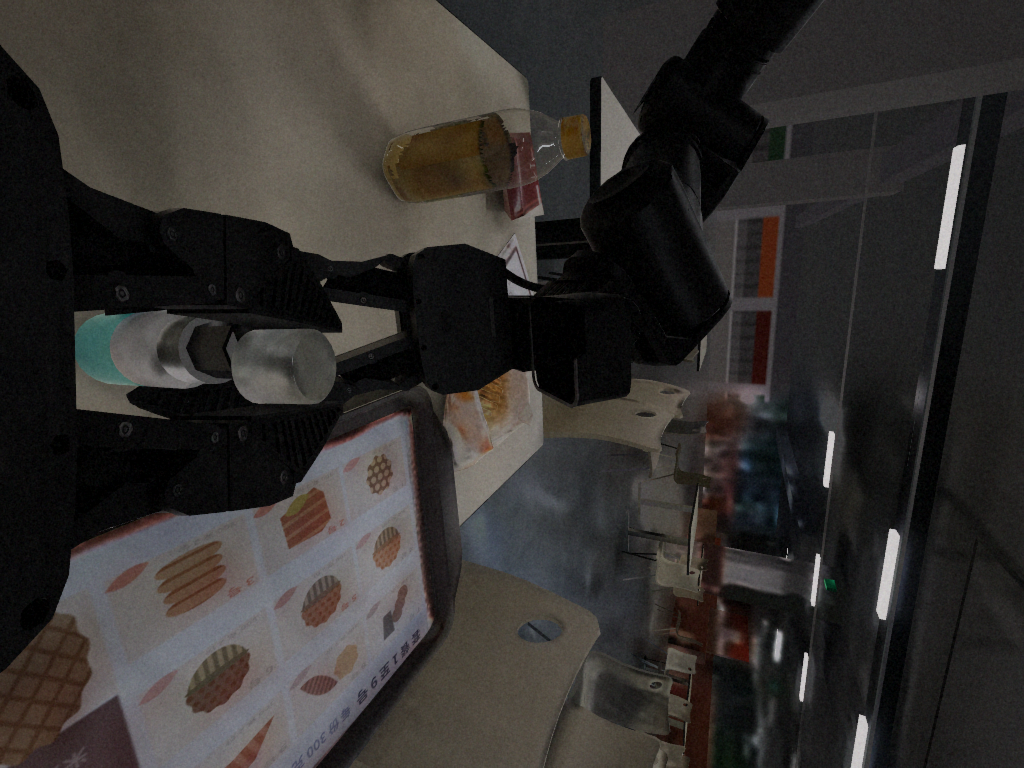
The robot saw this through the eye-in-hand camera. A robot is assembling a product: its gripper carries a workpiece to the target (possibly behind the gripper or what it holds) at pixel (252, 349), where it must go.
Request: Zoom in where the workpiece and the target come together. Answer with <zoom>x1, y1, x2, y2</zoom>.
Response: <zoom>170, 280, 350, 460</zoom>
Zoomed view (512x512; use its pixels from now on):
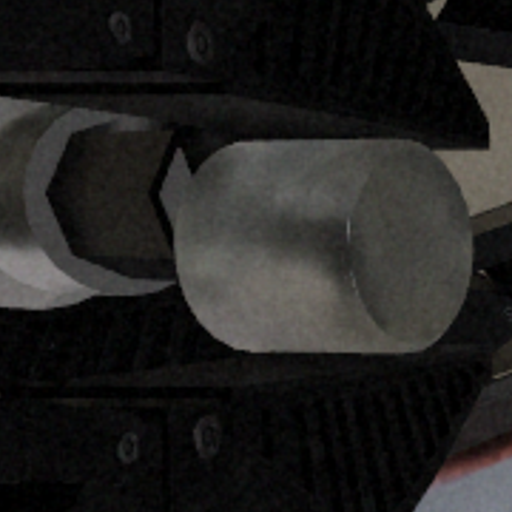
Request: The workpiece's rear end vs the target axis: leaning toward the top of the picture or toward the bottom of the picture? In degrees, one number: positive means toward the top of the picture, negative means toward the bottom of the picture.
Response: 1
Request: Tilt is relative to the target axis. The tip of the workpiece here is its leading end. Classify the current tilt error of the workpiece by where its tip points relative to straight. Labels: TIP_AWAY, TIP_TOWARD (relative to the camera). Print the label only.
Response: TIP_TOWARD
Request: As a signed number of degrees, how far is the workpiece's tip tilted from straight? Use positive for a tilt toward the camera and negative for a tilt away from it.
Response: +13°
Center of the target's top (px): [233, 197]
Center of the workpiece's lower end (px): [258, 246]
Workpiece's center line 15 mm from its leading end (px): [349, 246]
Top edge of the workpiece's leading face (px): [255, 140]
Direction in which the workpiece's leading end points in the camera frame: [-0.98, -0.01, 0.22]
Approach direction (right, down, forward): [-0.91, -0.03, 0.42]
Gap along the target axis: 5.2 mm
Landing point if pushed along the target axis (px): [234, 246]
